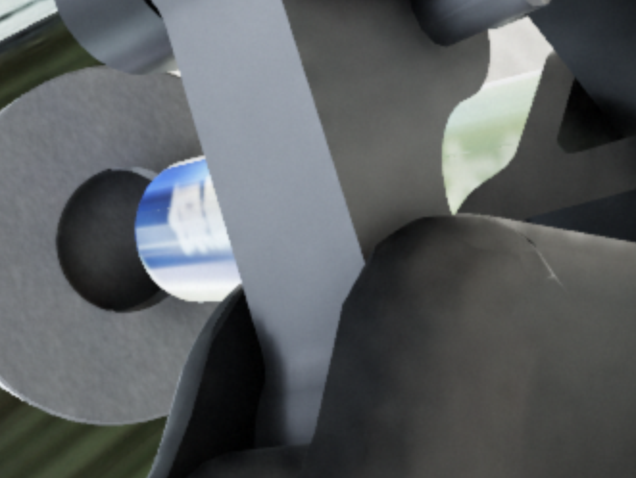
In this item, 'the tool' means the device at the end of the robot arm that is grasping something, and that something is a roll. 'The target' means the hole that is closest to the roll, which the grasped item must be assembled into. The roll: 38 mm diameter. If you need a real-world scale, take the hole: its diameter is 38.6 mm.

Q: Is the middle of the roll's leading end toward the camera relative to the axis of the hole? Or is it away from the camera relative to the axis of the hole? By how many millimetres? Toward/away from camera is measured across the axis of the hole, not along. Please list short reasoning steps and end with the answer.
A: Leading end at (196, 229), hole at (127, 238)
Gap along the axis ≈ 5.0 mm
Pushed straight in, it lands at (190, 230)
Its miss has a component of 62.9 px away from the camera
Scale that way ≈ 3.5 px/mm
Offset = 62.9 / 3.5 = 18.0 mm
=> 18.0 mm away
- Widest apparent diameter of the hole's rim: 146 px
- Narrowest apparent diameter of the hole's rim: 138 px
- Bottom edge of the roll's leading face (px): (201, 300)
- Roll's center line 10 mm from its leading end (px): (214, 227)
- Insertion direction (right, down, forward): [-0.42, 0.19, 0.89]
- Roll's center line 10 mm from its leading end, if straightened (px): (209, 228)
